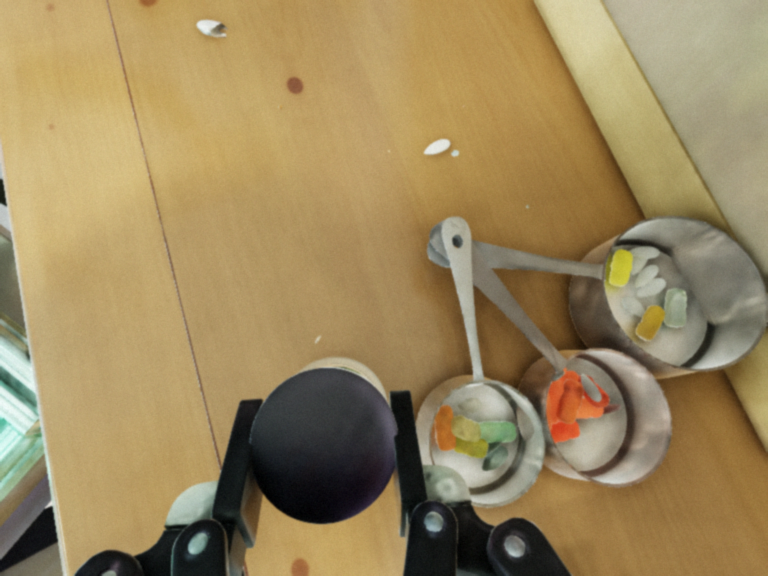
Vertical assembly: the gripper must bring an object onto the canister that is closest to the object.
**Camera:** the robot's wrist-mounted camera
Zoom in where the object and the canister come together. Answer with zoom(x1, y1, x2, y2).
zoom(200, 310, 460, 570)
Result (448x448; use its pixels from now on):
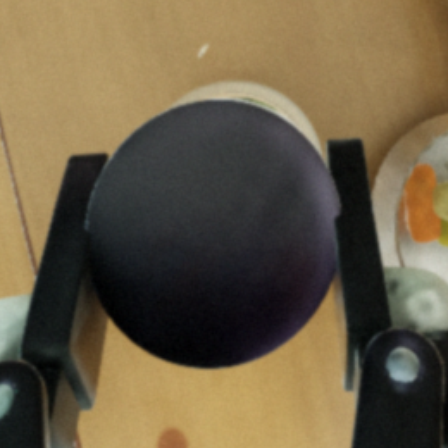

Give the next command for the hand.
Swing the object's back end 4° up in the image, pivoting on its leading end. Shift the object 7 mm up in the image. Then guide it straight on.
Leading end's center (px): (220, 217)
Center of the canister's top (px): (230, 175)
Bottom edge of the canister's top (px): (227, 275)
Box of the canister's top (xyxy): [138, 84, 320, 272]
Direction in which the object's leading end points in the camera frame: [-0.05, 0.18, 0.98]
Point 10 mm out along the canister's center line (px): (228, 177)

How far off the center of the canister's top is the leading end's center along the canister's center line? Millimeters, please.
Hard to tell from nearly end-on: roughly 5 to 21 mm. A side view would settle it.
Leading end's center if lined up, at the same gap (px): (227, 178)
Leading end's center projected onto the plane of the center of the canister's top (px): (223, 210)
